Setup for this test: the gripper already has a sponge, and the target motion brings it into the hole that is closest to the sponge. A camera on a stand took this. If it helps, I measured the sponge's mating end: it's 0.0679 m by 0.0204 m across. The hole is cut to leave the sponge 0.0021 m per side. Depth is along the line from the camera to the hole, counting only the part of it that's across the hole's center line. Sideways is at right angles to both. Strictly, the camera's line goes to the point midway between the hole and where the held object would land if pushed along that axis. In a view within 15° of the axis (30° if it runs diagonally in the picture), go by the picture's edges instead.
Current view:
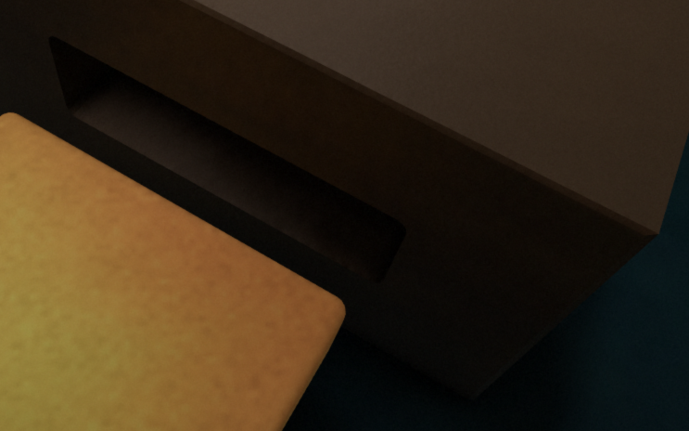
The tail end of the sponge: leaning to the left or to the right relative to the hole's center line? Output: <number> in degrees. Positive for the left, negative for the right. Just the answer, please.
0

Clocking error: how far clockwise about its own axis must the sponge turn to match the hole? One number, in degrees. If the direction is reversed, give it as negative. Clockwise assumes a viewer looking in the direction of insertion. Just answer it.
-1

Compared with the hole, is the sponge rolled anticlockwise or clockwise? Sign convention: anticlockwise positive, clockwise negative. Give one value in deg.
-1

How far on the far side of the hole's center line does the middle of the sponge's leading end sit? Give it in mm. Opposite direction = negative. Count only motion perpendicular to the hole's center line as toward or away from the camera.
+2.4

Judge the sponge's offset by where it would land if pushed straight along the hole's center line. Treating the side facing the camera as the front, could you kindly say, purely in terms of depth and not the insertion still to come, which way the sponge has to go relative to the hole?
Toward the front

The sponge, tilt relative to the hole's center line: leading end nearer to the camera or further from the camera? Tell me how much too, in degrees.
0°

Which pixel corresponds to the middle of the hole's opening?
x=217, y=162

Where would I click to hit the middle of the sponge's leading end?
x=173, y=225

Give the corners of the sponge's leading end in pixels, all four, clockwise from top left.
x=7, y=103, x=352, y=300, x=332, y=340, x=29, y=164

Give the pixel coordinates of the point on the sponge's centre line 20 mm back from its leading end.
x=101, y=320

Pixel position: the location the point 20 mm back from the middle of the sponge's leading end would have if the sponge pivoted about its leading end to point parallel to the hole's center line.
x=101, y=320

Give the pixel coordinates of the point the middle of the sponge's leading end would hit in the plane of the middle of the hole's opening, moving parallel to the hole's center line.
x=216, y=169

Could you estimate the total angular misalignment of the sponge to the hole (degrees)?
0
